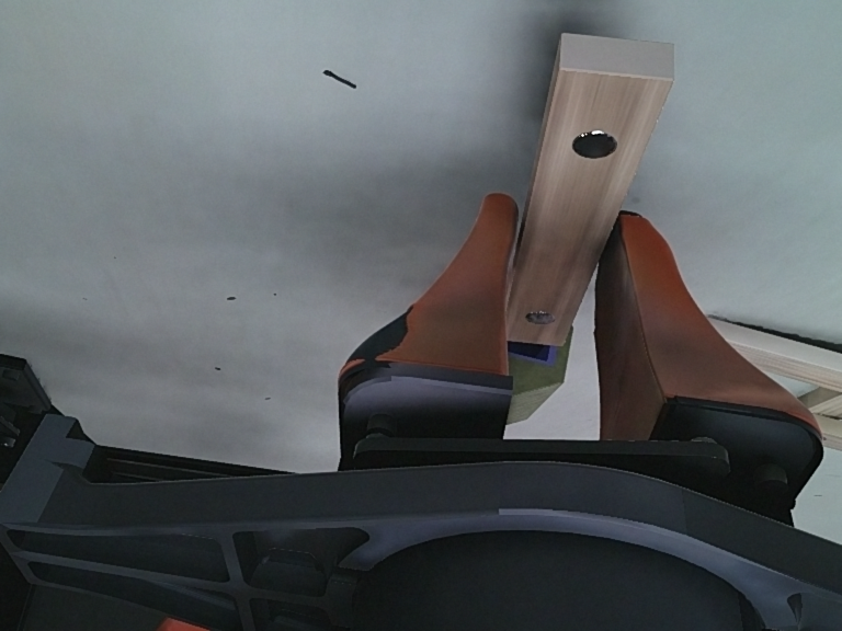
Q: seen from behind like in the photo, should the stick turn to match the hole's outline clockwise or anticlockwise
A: clockwise
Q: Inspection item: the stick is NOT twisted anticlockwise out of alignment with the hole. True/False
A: False
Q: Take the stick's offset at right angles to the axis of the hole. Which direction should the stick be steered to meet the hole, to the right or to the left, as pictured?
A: It should be steered to the right.
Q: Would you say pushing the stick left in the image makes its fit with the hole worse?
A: Yes
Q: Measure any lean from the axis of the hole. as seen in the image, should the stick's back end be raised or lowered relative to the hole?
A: it should be lowered.
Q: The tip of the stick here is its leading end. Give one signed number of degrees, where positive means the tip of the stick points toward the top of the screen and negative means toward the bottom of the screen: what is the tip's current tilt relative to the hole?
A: -3.5
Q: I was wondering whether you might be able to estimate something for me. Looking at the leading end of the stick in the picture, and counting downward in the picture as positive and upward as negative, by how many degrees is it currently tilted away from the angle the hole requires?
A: +3.5°
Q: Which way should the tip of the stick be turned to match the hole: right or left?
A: Left
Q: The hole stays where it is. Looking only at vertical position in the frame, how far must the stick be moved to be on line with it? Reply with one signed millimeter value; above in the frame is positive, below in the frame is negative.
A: +4 mm
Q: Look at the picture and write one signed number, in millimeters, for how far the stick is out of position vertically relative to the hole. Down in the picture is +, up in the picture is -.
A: +4 mm
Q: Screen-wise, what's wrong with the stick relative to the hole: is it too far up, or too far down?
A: It's too far down on the screen.
